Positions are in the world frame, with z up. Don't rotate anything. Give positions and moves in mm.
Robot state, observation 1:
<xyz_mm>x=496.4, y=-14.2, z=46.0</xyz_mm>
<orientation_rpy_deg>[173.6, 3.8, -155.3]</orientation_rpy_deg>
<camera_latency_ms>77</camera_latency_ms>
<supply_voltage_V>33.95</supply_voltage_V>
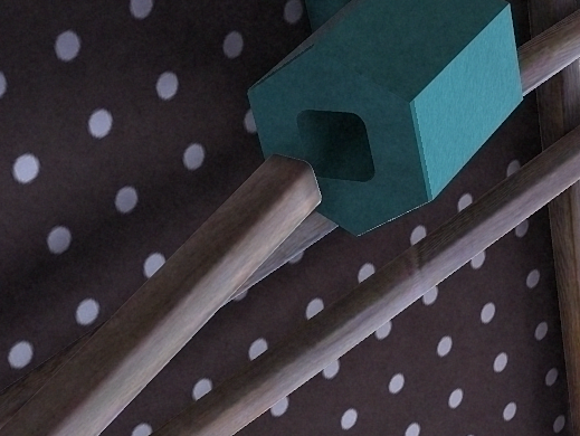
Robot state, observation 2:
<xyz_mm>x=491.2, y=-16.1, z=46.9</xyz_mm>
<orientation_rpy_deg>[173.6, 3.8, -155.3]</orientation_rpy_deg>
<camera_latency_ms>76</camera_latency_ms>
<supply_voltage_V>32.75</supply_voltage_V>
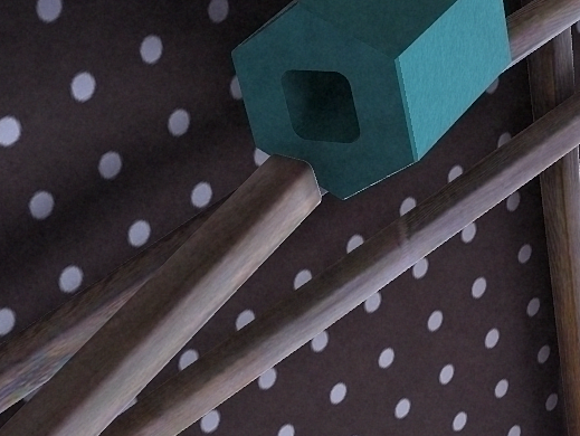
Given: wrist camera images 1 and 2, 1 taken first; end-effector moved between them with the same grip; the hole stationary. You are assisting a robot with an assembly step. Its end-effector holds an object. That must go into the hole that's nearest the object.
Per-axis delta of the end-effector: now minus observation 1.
x=-5.2, y=-1.9, z=0.9
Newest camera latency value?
76 ms
